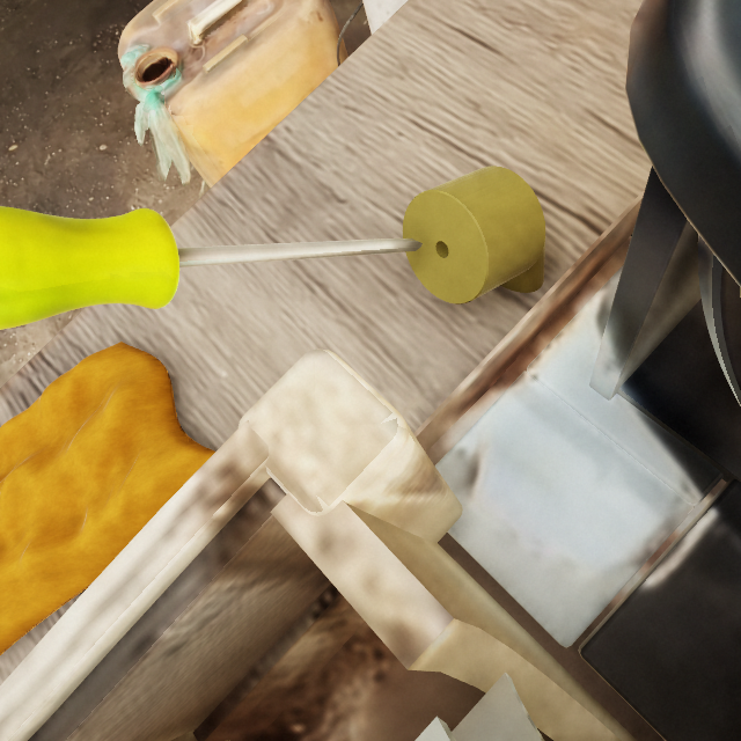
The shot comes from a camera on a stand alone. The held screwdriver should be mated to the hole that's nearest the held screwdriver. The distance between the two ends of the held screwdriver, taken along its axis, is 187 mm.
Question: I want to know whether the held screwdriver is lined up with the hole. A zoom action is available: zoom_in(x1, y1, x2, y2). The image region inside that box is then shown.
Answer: zoom_in(340, 200, 460, 320)
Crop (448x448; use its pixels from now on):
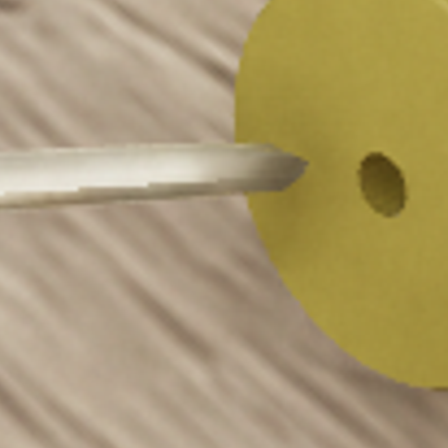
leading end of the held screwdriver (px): (303, 165)
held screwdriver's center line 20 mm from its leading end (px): (153, 173)
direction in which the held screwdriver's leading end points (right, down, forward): [0.72, -0.17, 0.67]
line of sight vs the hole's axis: 50°
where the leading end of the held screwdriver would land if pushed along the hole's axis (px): (312, 160)
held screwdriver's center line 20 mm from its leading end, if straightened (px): (146, 237)
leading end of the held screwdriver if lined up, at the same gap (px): (373, 189)
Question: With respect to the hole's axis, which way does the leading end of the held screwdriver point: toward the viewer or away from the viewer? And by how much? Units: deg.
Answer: 11° away
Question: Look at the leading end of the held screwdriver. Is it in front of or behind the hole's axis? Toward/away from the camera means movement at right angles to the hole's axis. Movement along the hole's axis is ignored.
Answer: behind
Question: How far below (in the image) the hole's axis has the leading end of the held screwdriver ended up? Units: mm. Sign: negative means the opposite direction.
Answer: -5
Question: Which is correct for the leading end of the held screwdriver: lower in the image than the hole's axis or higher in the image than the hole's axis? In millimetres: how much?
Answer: 5 mm higher
